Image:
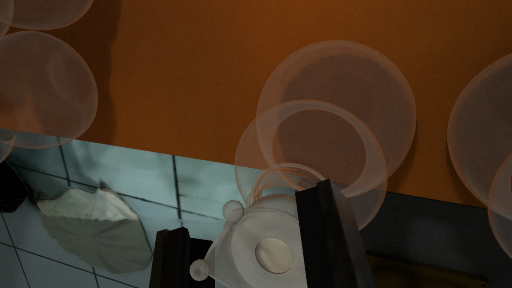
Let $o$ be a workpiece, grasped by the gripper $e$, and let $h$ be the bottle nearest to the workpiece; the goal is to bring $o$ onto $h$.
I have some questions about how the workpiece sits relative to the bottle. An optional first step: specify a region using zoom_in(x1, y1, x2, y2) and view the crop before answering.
zoom_in(200, 118, 370, 288)
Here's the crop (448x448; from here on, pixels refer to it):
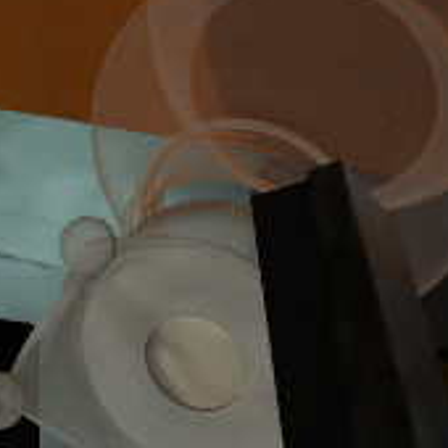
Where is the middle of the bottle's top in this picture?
[225, 269]
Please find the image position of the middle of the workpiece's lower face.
[223, 317]
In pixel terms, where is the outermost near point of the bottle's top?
[264, 184]
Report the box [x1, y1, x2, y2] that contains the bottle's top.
[121, 171, 338, 358]
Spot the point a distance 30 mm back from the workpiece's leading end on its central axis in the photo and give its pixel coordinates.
[158, 419]
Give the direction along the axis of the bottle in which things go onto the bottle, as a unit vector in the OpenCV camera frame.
[0.35, -0.44, 0.83]
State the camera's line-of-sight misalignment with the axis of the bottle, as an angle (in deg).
42°
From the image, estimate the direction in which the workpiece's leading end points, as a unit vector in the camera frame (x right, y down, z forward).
[0.34, -0.20, 0.92]
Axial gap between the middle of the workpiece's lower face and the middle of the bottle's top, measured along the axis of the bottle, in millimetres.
8.1 mm
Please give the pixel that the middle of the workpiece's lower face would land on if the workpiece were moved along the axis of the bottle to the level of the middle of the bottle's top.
[238, 285]
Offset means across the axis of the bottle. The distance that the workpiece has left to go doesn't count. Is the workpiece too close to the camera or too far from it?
Too far
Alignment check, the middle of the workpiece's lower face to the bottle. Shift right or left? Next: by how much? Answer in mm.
left, 2.9 mm
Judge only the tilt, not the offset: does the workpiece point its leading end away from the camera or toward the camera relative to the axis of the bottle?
away
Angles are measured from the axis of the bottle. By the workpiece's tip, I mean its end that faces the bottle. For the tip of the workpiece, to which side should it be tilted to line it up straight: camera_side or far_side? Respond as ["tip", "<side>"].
["tip", "camera_side"]
